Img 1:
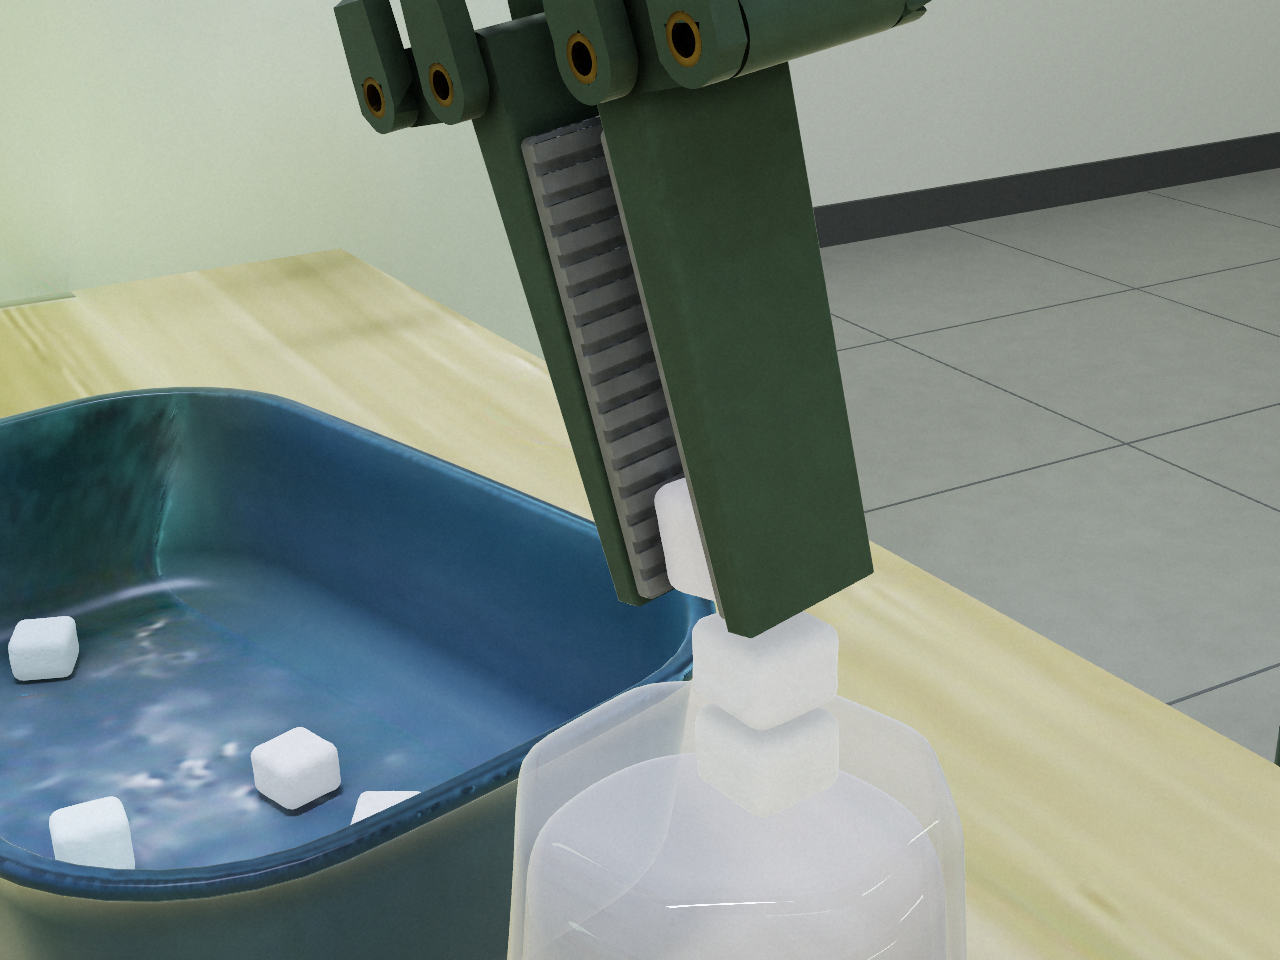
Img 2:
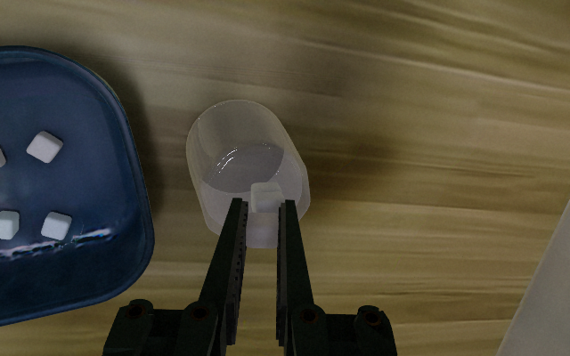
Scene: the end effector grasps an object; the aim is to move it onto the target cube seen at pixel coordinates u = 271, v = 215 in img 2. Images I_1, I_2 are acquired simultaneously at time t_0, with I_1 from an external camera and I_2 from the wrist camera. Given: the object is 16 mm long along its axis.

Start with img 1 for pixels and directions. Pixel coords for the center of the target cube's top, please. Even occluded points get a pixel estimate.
(765, 620)
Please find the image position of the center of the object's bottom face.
(732, 589)
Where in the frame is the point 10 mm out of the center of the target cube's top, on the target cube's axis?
(765, 556)
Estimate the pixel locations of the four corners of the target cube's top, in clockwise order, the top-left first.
(690, 616), (771, 586), (840, 624), (757, 656)
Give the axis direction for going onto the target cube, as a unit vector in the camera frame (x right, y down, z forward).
[0.02, 0.92, 0.39]
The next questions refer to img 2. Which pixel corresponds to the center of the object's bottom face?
(263, 221)
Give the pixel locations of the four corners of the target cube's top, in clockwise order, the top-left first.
(257, 202), (286, 201), (285, 226), (257, 228)
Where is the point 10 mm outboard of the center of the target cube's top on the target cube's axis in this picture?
(275, 224)
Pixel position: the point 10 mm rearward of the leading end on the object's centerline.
(262, 232)
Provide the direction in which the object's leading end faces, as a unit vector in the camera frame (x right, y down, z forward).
[-0.01, -0.41, 0.91]
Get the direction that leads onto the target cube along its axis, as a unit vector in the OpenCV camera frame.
[-0.23, -0.37, 0.90]
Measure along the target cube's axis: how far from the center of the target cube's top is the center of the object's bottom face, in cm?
0.3 cm
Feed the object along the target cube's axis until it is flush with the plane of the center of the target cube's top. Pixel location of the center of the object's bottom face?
(261, 218)
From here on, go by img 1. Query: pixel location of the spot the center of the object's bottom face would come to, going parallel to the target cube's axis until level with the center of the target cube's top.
(732, 610)
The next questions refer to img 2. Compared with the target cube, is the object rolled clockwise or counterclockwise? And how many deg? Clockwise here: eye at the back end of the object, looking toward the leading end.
0.4 deg counterclockwise
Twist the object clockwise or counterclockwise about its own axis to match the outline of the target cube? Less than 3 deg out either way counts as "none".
none
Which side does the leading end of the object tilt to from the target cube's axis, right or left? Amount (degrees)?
12.4 deg right
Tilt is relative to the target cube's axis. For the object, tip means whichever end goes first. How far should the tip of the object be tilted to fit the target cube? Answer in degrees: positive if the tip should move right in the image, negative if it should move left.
-12.4°
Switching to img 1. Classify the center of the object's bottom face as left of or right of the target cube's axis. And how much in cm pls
0.5 cm left
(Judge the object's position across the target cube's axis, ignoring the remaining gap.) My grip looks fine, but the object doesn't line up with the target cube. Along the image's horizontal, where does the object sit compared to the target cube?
To the left of it.
